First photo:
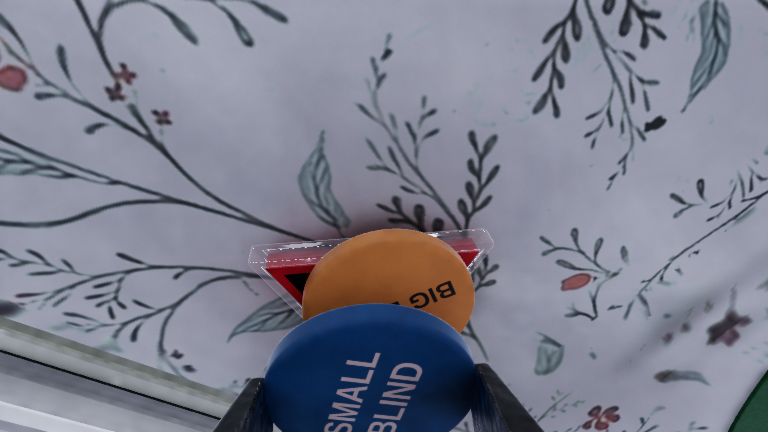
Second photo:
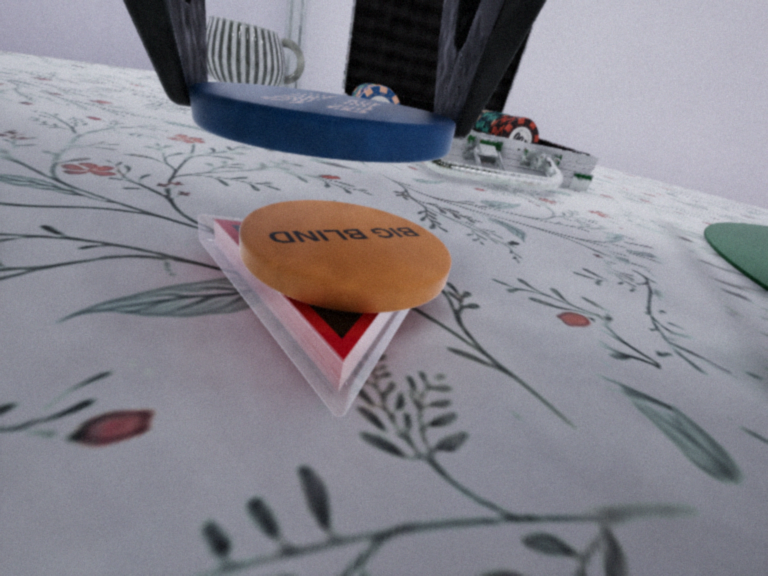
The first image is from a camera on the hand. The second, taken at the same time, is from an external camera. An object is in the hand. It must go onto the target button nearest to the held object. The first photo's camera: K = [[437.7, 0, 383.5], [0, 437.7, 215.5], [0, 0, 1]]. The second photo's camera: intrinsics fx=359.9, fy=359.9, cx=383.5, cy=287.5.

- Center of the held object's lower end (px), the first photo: [371, 377]
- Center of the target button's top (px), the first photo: [390, 311]
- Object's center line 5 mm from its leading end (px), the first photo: [372, 396]
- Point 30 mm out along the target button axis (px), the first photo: [408, 406]
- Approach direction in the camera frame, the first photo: [-0.12, -0.52, 0.84]
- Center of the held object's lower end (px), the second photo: [329, 133]
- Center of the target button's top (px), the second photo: [351, 234]
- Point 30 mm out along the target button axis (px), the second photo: [373, 91]
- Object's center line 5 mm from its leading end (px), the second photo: [330, 105]
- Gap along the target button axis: 21.1 mm
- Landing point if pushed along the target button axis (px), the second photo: [318, 230]
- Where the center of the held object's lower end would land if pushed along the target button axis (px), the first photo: [363, 314]
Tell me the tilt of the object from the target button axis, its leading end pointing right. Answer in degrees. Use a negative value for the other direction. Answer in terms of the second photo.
+3
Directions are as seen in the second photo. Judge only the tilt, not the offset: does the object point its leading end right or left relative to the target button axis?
Right
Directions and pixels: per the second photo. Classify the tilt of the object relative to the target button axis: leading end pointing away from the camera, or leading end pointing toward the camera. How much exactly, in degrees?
Away, 1 deg
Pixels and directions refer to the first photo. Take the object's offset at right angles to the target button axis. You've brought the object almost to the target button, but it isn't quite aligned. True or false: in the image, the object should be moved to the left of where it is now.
False
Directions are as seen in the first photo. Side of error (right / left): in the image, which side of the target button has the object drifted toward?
Left
